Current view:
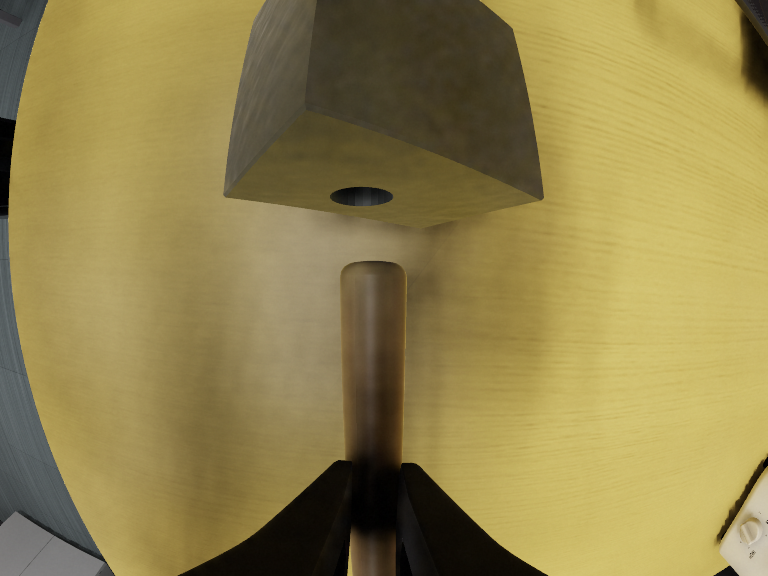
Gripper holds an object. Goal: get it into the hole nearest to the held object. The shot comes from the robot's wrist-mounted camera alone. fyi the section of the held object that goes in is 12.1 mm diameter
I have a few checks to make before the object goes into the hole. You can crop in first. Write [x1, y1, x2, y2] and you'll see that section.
[150, 80, 520, 450]
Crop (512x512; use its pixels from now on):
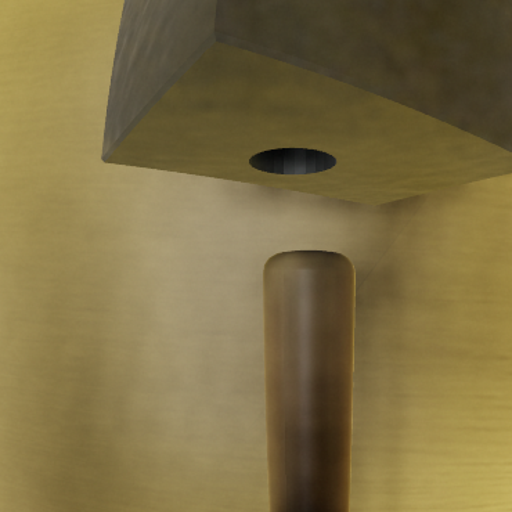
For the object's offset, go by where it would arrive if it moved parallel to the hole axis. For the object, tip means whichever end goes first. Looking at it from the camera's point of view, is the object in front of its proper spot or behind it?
front
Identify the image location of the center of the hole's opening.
(292, 162)
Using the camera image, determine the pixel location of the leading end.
(309, 253)
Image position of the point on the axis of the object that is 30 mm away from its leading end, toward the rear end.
(308, 476)
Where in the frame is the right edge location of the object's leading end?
(353, 254)
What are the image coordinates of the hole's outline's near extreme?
(292, 147)
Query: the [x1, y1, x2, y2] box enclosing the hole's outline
[249, 147, 336, 174]
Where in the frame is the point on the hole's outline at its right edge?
(336, 162)
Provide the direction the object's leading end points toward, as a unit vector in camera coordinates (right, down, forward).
[0.00, -1.00, 0.06]
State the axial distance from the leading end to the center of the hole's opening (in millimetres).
14.1 mm
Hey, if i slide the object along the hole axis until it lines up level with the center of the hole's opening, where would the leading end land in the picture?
(308, 152)
